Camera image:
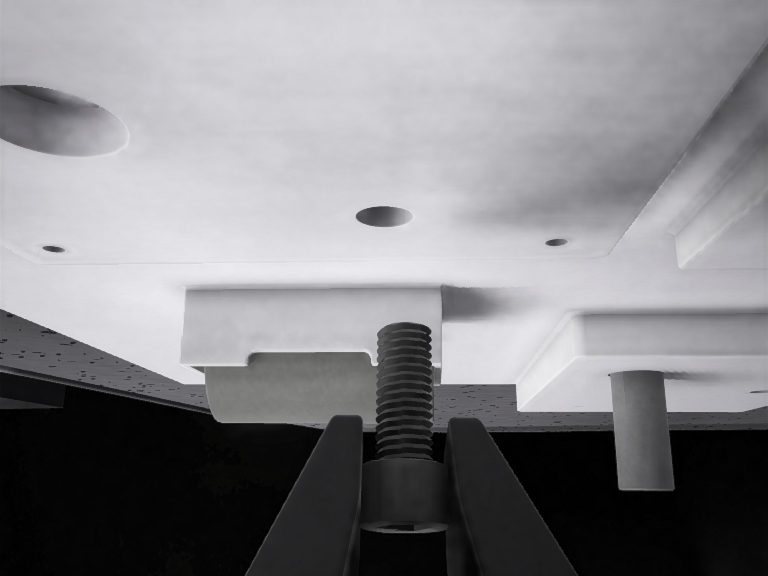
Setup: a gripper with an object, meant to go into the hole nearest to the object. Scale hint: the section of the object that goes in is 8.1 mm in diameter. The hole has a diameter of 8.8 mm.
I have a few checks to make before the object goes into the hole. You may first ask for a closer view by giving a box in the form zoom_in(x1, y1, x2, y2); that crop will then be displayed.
zoom_in(170, 120, 610, 560)
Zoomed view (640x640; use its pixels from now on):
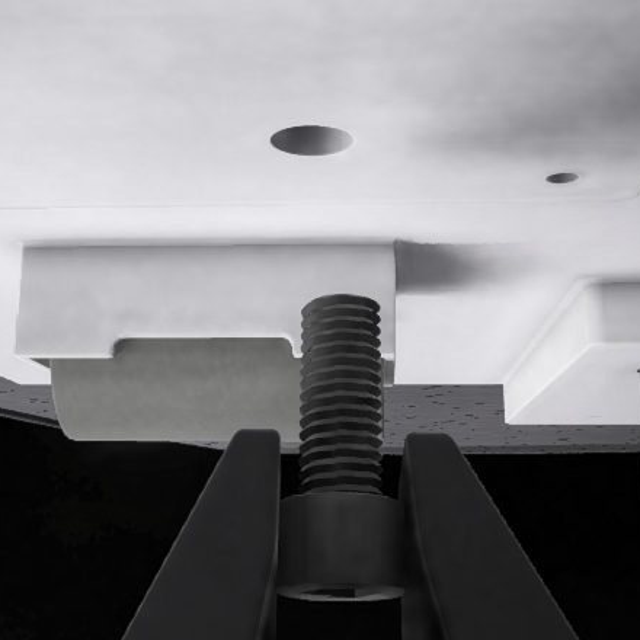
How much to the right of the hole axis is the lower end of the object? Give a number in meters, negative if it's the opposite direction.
0.0031
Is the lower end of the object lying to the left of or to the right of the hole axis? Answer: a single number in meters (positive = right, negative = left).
0.0031
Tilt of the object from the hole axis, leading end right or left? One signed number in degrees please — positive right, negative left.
0.1
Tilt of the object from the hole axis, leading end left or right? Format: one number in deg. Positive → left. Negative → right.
-0.1
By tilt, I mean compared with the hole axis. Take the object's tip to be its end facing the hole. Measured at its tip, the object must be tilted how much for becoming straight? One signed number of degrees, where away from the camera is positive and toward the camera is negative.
-9.5°
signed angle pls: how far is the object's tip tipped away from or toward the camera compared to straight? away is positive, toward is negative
+9.5°
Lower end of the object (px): [340, 307]
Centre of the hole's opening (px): [312, 142]
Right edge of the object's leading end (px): [380, 308]
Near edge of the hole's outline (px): [311, 126]
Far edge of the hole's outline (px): [312, 156]
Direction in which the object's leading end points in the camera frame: [0.01, -0.91, 0.42]
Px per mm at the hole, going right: 9.2
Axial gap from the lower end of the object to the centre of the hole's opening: 0.0184 m
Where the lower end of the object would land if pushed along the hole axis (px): [341, 141]
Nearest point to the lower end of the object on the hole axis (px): [310, 308]
